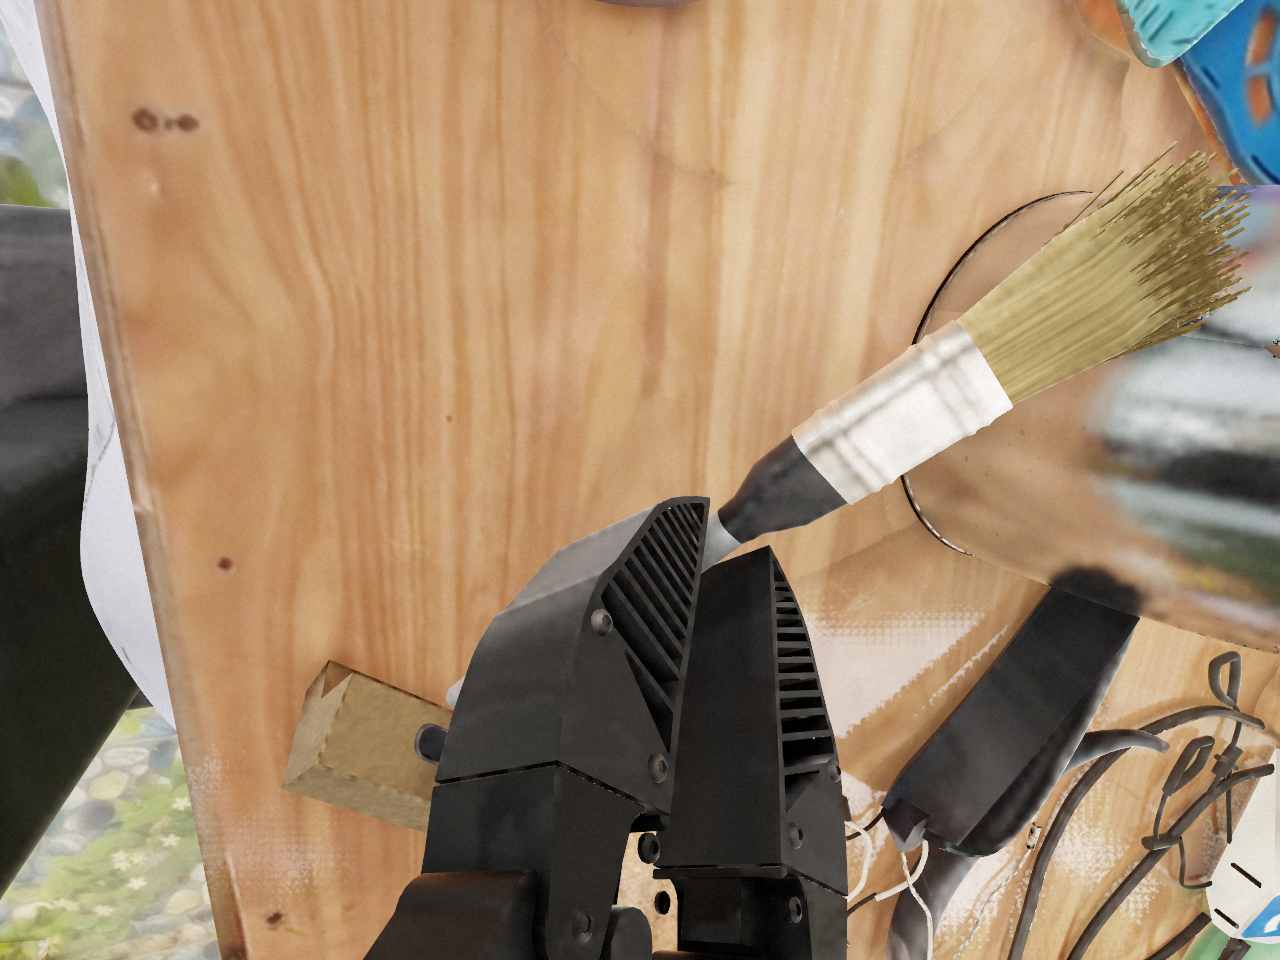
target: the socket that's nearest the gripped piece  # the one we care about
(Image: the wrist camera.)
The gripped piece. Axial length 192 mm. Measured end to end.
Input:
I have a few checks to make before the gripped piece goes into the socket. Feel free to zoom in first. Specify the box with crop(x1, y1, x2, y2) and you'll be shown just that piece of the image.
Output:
crop(350, 610, 520, 780)
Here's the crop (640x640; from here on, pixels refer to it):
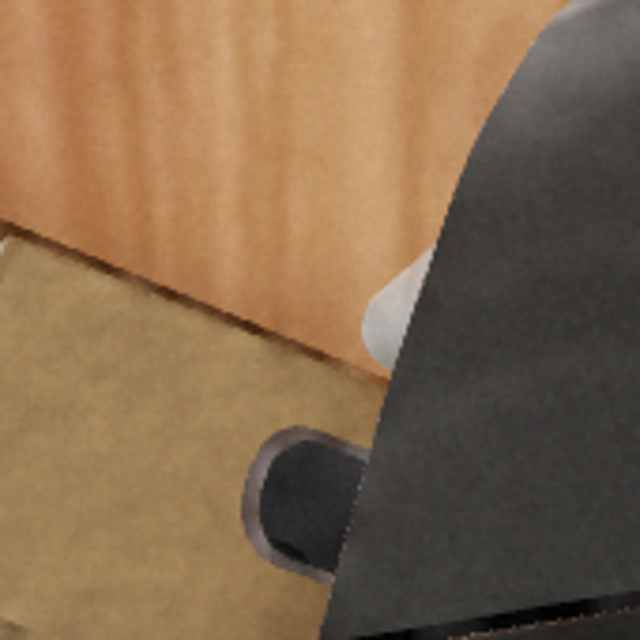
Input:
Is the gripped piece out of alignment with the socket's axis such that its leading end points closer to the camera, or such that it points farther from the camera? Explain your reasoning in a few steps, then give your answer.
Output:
If it were straight, the gripped piece would be seen about 36° from end-on
It's seen about 43° from end-on
Its back end leans 43 - 36 = 7° farther from the camera, so its leading end points closer to the camera
Answer: closer
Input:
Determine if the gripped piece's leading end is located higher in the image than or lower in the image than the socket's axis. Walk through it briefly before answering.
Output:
Leading end at [414, 340], socket at [346, 515]
Gap along the axis ≈ 16.0 mm
Pushed straight in, it lands at [302, 415]
Its miss has a component of 108.5 px up in the image
Scale that way ≈ 13.27 px/mm
Offset = 108.5 / 13.27 = 8.2 mm
Answer: higher
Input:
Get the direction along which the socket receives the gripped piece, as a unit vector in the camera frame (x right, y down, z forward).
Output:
[-0.69, 0.54, 0.49]
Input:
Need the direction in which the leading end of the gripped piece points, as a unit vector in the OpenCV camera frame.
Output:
[-0.74, 0.54, 0.39]
